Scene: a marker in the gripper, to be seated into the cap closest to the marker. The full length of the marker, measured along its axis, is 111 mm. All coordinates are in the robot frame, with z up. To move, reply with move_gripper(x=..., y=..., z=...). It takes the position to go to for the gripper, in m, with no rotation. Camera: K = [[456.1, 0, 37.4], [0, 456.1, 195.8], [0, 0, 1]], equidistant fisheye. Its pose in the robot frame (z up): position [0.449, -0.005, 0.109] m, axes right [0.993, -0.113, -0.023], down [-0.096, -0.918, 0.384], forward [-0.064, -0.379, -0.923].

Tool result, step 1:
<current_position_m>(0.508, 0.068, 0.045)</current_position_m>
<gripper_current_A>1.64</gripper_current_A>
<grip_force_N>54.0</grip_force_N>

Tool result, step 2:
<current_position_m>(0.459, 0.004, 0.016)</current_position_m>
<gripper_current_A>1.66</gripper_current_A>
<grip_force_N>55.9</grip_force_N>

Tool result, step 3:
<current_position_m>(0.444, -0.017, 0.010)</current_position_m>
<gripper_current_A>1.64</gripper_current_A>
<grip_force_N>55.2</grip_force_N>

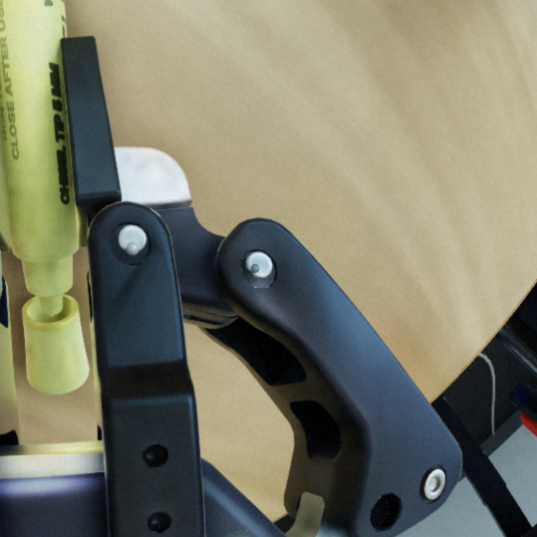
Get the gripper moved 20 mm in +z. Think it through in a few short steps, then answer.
Now at (0.444, -0.017, 0.010)
Move by (0.000, 0.000, 0.020)
x: 0.444 + 0.000 = 0.444
y: -0.017 + 0.000 = -0.017
z: 0.010 + 0.020 = 0.030
=> move_gripper(x=0.444, y=-0.017, z=0.030)

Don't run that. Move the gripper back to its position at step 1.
move_gripper(x=0.508, y=0.068, z=0.045)

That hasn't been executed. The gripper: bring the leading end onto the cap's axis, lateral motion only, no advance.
move_gripper(x=0.443, y=-0.017, z=0.003)
